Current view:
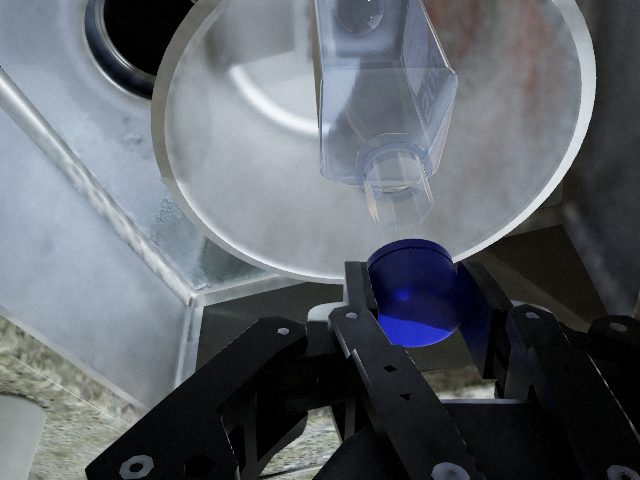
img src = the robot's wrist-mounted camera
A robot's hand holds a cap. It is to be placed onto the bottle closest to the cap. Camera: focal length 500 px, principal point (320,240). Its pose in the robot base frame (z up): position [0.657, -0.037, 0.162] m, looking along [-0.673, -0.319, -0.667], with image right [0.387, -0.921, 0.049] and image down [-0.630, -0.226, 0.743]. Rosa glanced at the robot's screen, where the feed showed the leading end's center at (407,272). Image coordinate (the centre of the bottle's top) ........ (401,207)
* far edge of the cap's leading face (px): (414,301)
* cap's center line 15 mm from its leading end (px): (414,305)
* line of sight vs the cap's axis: 46°
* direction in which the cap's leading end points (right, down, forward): [-0.01, -0.66, 0.76]
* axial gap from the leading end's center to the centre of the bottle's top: 32 mm
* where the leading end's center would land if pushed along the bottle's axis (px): (394,208)
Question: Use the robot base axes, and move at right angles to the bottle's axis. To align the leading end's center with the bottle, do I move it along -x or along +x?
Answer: +x
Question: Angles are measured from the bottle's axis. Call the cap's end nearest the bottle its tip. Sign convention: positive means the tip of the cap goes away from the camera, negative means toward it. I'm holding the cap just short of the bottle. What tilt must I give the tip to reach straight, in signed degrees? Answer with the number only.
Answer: -7
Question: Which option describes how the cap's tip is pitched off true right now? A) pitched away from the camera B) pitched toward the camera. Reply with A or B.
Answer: A
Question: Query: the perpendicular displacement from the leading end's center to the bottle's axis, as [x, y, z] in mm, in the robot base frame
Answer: [1.4, -2.6, 0.0]
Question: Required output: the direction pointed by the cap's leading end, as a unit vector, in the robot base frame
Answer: [-0.10, -0.08, -0.99]
